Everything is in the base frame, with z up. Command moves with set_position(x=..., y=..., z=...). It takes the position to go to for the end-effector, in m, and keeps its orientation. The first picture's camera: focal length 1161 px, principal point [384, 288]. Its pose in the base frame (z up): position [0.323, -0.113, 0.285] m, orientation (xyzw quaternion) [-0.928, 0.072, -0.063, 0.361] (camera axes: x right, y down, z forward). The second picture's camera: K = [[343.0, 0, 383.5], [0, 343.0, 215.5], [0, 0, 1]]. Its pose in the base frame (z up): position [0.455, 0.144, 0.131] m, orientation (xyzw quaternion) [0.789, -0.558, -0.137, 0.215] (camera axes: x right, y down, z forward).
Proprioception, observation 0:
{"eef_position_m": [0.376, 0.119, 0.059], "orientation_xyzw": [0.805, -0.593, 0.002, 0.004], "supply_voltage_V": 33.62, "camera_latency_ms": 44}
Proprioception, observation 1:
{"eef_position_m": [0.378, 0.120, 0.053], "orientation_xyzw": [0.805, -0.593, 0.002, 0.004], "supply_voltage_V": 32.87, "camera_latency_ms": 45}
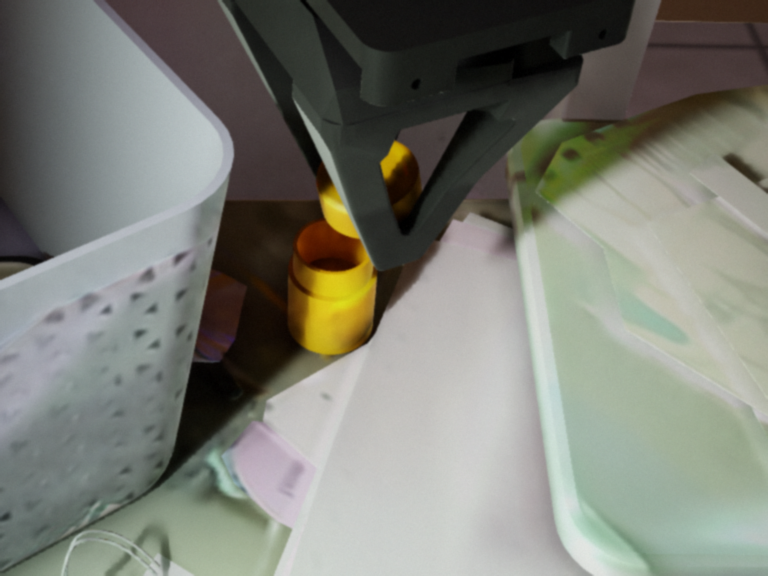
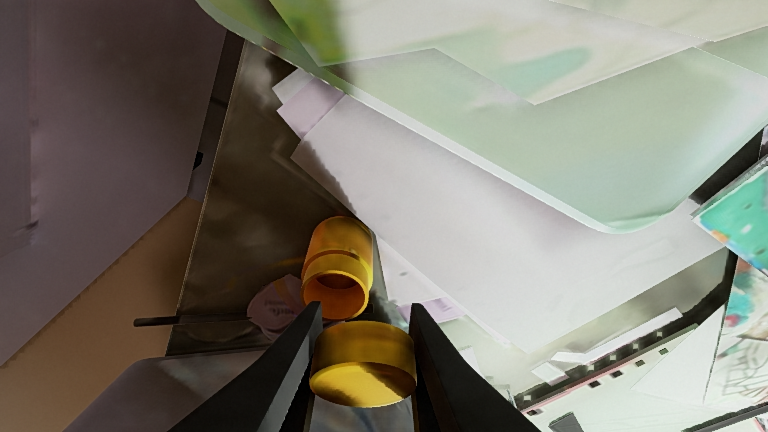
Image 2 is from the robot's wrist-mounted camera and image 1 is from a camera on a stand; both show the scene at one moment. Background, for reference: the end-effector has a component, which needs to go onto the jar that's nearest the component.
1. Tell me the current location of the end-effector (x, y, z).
[0.378, 0.120, 0.053]
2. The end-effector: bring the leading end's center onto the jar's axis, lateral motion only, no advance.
set_position(x=0.369, y=0.129, z=0.053)
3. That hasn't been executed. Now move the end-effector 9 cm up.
set_position(x=0.378, y=0.120, z=0.143)
